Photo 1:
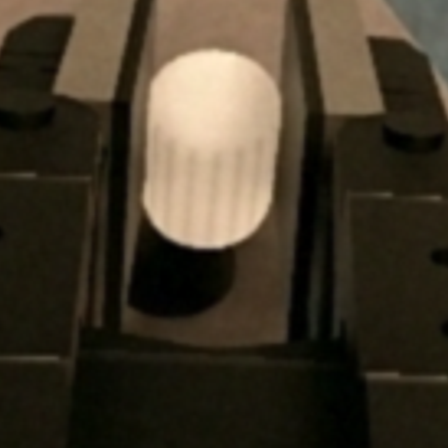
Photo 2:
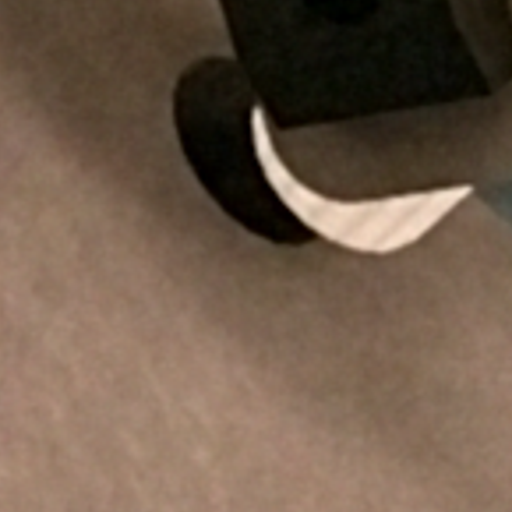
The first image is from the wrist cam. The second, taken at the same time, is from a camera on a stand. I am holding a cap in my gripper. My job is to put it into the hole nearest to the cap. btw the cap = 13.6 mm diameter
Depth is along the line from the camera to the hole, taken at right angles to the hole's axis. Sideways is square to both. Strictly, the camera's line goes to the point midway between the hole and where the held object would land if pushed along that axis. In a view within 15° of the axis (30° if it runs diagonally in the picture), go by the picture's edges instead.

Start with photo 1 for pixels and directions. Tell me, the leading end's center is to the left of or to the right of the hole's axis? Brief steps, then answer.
Leading end at (205, 202), hole at (169, 264)
Gap along the axis ≈ 5.8 mm
Pushed straight in, it lands at (202, 237)
Its miss has a component of 30.2 px right
Scale that way ≈ 9.21 px/mm
Offset = 30.2 / 9.21 = 3.3 mm
Answer: Right
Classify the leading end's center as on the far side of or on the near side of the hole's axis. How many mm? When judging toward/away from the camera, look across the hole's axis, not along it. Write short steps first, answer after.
Photo 1: leading end at (205, 202), hole at (169, 264)
Photo 2: leading end at (327, 175), hole at (256, 149)
Let g be the gap along the axis, d the offset away from photo 1's camera, and s the offset to the right in photo 1
s ≈ 3.3 mm
In photo 1 it looks 6.9 mm out along the axis: 0.65 g + 0.76 d - 0.01 s = 6.9
In photo 2 it looks 4.1 mm across the axis (down is positive): 1.0 d - 0.03 s = 4.1
Solving: g = 5.8 mm, d = 4.2 mm
Answer: Far side, 4.2 mm
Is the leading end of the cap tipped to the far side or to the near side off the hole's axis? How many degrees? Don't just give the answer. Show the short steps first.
If it were straight, the cap would be seen about 43° from end-on
It's seen about 36° from end-on
Its back end leans 43 - 36 = 7° to the near side, so its leading end points to the far side
Answer: Far side, 7°
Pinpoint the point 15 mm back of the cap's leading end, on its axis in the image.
(213, 115)
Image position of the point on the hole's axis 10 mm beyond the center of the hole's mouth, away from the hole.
(174, 201)
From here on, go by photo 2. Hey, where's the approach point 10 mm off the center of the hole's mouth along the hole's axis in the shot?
(358, 75)
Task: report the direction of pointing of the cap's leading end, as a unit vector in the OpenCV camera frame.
[-0.64, 0.59, 0.49]
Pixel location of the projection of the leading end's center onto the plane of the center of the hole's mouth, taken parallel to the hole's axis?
(268, 216)
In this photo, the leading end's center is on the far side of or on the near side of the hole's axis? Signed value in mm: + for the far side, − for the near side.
-3.3
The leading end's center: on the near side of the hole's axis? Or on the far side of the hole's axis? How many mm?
Near side, 3.3 mm
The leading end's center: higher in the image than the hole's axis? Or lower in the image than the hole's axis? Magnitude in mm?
Lower, 4.1 mm
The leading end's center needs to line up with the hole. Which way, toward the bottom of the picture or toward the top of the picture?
Up
